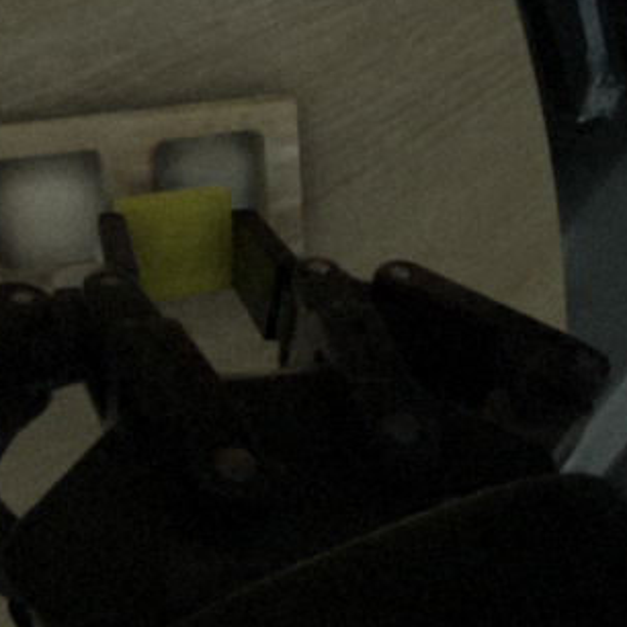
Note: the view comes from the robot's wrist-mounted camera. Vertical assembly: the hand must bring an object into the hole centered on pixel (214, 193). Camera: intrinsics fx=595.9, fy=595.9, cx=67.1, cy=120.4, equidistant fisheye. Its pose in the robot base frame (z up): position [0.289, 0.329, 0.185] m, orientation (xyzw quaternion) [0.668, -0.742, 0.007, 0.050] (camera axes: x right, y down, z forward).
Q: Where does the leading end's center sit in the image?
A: (171, 238)
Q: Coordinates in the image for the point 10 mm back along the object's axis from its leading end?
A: (179, 249)
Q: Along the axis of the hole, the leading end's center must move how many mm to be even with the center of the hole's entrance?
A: 5.5 mm
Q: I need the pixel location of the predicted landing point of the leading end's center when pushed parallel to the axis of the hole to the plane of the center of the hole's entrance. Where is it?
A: (167, 234)
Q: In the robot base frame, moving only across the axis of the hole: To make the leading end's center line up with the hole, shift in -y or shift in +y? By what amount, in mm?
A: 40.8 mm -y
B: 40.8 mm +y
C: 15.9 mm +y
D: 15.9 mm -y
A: D
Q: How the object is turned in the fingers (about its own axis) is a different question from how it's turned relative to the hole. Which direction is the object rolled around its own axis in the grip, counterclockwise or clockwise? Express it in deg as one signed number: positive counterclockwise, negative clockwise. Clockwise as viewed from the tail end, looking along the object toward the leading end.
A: 6
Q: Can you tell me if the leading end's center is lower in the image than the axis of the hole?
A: yes
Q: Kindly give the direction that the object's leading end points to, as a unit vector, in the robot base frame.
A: [0.04, -0.05, -1.00]
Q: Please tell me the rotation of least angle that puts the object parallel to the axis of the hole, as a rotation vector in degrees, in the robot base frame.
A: [3, 2, 0]
